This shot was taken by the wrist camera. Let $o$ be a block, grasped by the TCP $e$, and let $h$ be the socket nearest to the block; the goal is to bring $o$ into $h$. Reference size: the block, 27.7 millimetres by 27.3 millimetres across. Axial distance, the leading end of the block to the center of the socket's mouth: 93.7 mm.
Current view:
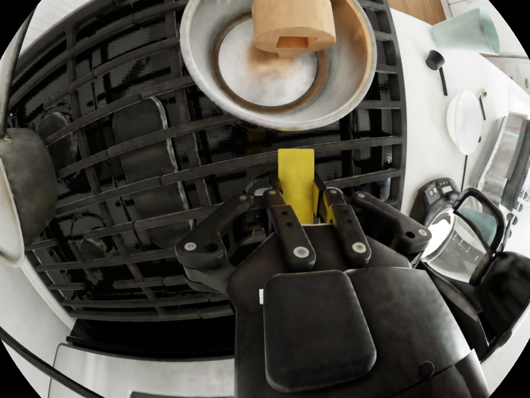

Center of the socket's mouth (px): (295, 42)
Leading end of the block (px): (294, 150)
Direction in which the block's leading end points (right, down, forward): [-0.01, -0.99, -0.11]
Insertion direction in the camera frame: [-0.07, -0.92, -0.39]
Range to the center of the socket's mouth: 18.9 cm
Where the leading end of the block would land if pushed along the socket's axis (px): (288, 38)
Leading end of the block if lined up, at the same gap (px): (301, 148)
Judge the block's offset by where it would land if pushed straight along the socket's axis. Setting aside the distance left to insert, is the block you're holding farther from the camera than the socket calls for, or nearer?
Nearer
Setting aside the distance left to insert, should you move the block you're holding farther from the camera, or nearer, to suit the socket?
Farther
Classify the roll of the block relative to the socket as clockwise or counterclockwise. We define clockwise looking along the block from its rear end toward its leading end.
Counterclockwise
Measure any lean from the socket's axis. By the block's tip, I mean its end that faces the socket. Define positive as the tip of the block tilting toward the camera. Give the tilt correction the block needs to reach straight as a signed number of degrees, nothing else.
17
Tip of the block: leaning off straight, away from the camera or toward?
Away
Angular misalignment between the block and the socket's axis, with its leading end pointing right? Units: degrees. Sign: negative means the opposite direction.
1
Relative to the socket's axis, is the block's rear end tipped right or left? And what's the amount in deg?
Left, 1 degree
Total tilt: 17 degrees
